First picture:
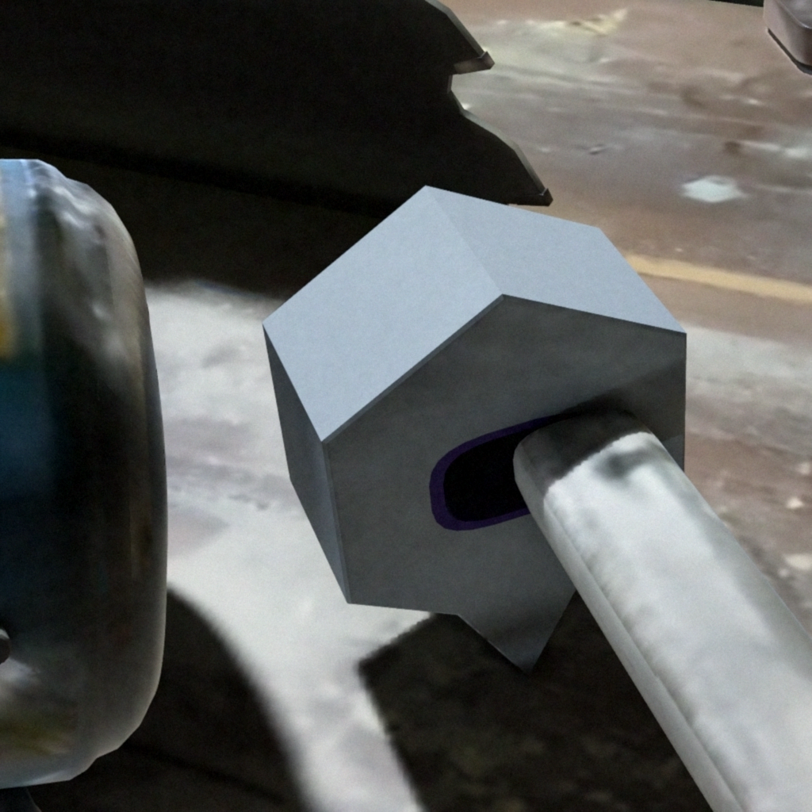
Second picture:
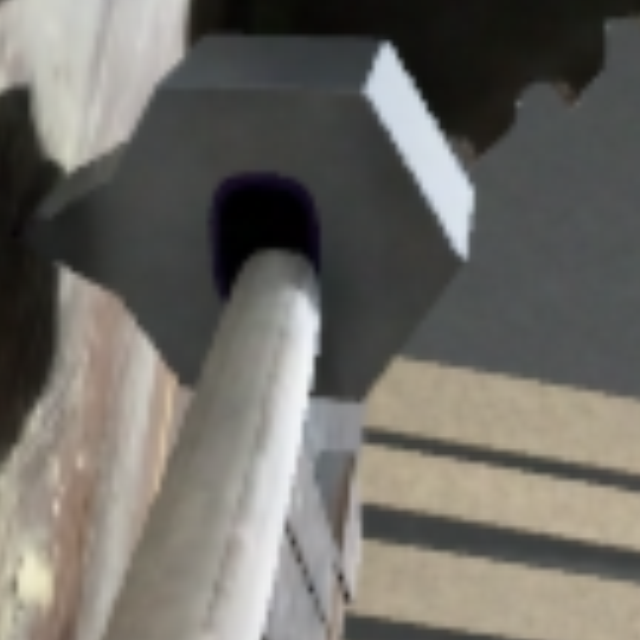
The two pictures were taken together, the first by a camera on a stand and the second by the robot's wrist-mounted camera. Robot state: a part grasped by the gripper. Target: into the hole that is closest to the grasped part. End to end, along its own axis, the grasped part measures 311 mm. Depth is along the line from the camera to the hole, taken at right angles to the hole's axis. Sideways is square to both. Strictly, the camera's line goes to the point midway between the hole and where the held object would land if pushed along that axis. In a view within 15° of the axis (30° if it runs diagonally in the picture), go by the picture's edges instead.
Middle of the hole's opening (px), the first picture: (515, 472)
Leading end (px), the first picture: (575, 450)
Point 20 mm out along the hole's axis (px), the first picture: (557, 540)
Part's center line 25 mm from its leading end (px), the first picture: (631, 528)
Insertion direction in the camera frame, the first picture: [-0.33, -0.58, 0.75]
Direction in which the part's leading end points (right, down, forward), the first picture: [-0.31, -0.53, 0.79]
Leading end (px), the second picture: (279, 304)
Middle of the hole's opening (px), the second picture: (264, 249)
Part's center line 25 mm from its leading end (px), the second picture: (263, 362)
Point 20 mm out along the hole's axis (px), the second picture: (243, 292)
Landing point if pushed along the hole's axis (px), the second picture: (281, 299)
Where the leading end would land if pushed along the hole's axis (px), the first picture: (570, 442)

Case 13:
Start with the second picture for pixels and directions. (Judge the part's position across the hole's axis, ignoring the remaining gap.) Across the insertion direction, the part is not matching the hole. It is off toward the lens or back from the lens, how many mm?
Back from the lens, 9.1 mm.

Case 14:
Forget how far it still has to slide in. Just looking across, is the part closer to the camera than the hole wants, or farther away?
farther away

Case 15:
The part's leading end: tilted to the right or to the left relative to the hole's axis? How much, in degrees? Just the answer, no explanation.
3 degrees left

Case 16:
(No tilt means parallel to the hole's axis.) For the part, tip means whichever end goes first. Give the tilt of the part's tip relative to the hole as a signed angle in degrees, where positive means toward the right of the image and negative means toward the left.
-3°

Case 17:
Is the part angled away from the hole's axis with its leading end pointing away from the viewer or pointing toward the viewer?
Away

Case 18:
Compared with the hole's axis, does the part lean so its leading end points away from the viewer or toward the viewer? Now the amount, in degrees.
3 degrees away
